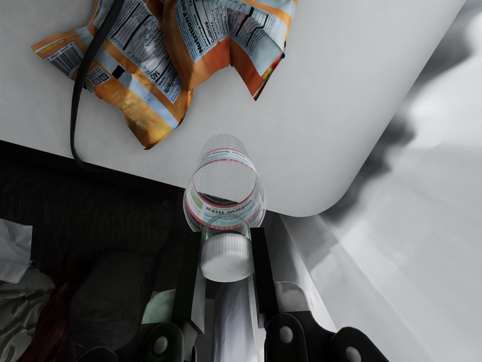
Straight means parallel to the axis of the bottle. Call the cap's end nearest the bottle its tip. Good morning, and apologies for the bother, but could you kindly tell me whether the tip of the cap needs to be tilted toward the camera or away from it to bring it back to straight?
Away
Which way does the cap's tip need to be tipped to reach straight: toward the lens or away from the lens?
Away from the lens, by 14.6°.
